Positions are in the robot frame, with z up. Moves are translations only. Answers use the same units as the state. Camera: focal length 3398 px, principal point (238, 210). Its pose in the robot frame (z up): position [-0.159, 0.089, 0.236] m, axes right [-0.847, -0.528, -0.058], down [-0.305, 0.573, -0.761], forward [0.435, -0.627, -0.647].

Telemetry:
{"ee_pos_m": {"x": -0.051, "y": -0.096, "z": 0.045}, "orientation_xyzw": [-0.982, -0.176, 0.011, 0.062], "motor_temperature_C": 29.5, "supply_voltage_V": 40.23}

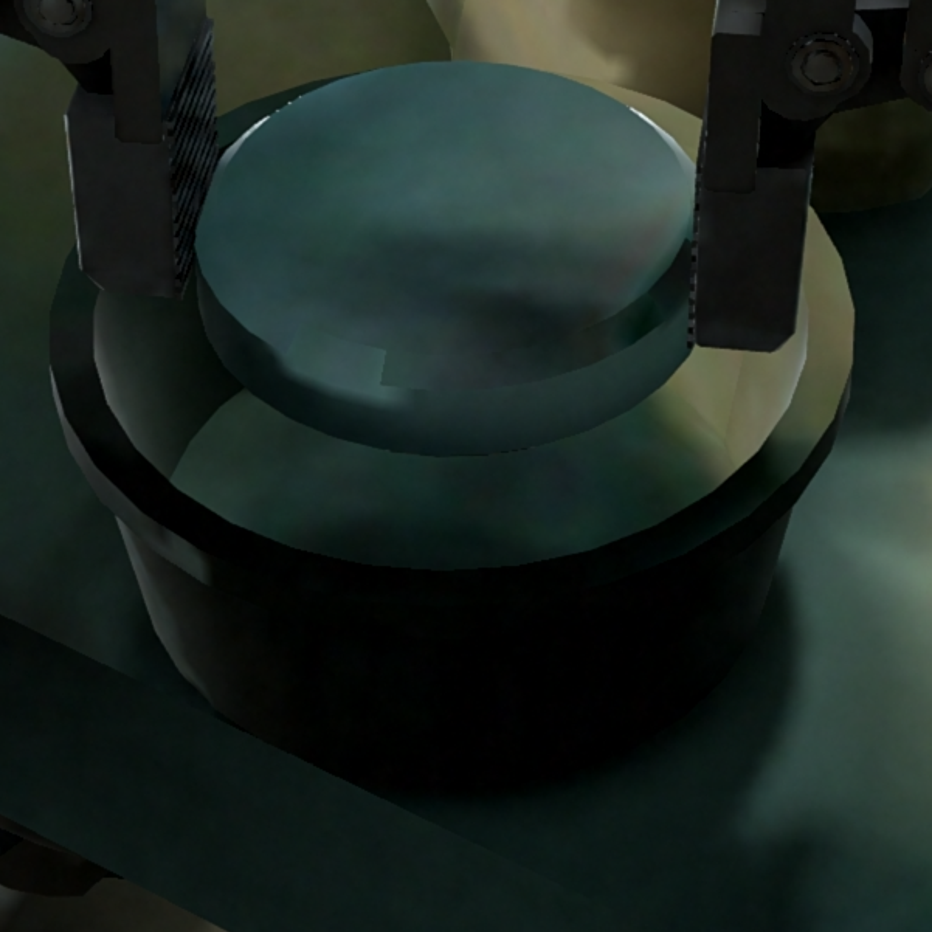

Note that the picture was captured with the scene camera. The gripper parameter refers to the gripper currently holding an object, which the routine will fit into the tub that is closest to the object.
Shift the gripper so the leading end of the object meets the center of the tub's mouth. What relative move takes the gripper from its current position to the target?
{"x": 0.004, "y": -0.006, "z": -0.008}

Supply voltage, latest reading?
40.23 V
